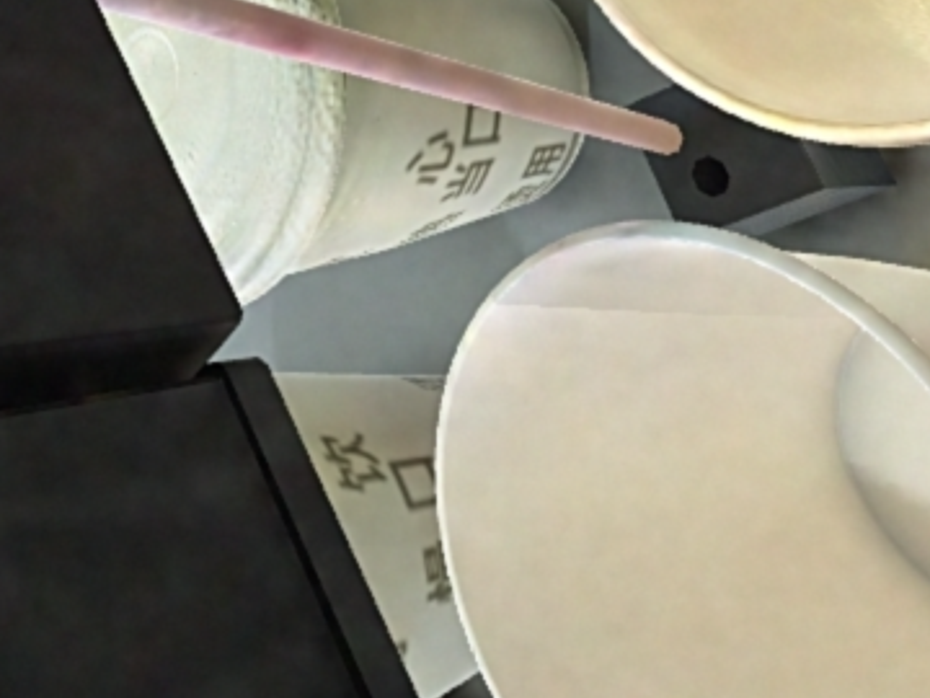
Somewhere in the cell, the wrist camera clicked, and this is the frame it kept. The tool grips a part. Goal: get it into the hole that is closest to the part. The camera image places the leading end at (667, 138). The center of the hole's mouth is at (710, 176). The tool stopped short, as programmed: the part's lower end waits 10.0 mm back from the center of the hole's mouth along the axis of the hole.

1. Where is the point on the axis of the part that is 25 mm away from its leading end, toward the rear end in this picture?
(597, 119)
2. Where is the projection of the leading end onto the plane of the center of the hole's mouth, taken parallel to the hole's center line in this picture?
(697, 137)
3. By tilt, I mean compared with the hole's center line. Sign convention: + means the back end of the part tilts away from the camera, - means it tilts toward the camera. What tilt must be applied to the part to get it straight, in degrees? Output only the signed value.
+5.9
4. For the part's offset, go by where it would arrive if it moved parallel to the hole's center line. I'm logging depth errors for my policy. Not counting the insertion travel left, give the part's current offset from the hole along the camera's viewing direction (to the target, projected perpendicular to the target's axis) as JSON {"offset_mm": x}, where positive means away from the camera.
{"offset_mm": 1.2}
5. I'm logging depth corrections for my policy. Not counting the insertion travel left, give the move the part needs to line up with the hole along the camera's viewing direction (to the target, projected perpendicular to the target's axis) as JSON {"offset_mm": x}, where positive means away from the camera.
{"offset_mm": -1.2}
